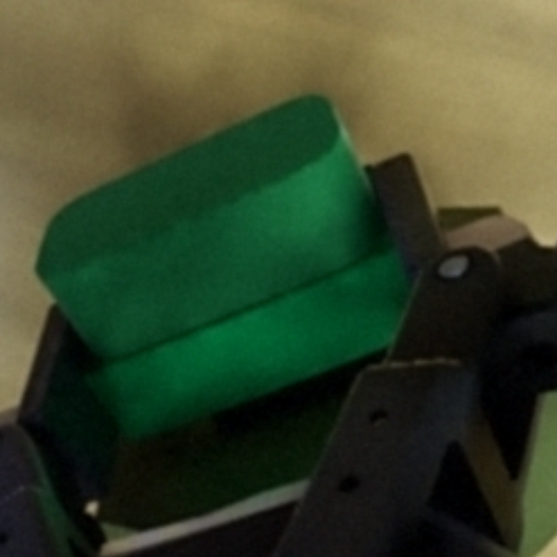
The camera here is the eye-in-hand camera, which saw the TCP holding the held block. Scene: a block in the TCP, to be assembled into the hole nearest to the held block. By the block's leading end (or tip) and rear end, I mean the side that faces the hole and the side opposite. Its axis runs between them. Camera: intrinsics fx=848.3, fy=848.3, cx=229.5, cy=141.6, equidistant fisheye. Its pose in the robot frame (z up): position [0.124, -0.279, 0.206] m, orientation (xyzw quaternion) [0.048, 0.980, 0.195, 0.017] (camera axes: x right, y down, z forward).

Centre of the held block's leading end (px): (272, 336)
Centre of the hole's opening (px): (314, 355)
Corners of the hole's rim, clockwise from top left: (178, 359), (446, 255), (482, 344), (167, 458)
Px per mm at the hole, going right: 4.9
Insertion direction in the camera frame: [0.43, 0.84, 0.34]
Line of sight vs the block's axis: 53°
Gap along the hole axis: 9 mm
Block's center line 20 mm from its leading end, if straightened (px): (229, 258)
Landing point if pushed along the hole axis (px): (289, 367)
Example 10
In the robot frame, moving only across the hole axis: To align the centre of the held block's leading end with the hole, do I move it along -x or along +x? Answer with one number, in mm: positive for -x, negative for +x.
5
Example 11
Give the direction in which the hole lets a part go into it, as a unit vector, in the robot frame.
[-0.34, 0.94, 0.00]
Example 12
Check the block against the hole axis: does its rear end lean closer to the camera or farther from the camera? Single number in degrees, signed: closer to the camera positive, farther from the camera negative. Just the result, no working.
4
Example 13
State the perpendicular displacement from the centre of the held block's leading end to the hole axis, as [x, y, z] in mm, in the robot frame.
[-5.1, -1.8, -1.2]
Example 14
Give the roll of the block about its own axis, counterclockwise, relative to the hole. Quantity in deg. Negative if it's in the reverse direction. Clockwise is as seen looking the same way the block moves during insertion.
1
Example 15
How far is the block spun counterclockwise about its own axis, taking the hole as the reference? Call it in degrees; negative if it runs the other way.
1
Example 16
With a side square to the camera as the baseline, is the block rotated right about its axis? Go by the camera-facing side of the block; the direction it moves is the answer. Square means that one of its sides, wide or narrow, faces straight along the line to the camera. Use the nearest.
No
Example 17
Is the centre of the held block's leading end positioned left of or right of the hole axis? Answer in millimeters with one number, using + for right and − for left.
-6
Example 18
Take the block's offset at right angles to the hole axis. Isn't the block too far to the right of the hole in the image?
No
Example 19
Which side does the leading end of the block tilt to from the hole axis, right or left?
Right
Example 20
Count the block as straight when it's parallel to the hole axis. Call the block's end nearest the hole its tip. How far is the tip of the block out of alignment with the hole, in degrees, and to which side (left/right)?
2 degrees, right
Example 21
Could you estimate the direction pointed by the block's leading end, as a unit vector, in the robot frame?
[-0.35, 0.94, -0.07]
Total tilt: 4°
